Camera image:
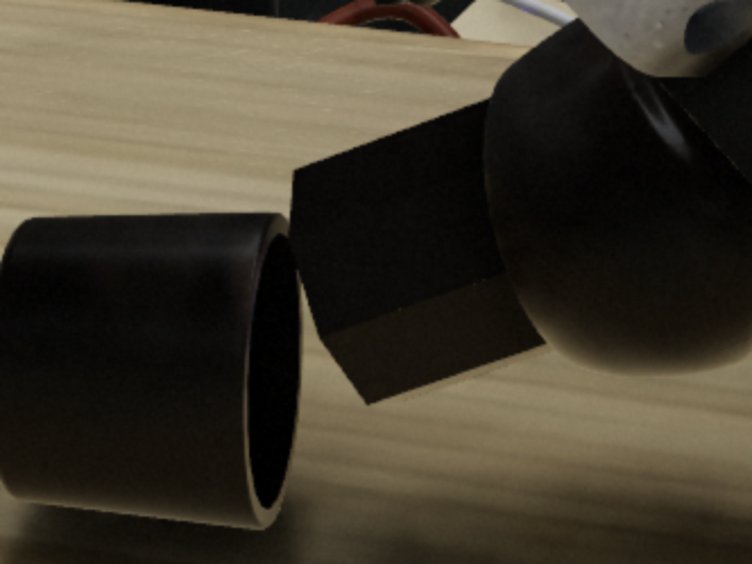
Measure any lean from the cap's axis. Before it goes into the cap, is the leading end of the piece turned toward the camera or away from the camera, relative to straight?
away
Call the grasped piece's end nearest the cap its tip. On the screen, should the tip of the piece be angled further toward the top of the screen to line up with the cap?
Yes
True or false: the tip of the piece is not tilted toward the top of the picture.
True
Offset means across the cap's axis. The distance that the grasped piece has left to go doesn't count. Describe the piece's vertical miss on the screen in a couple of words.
Too far up
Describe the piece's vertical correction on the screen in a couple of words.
Move it down
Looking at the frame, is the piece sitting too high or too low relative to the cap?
Too high
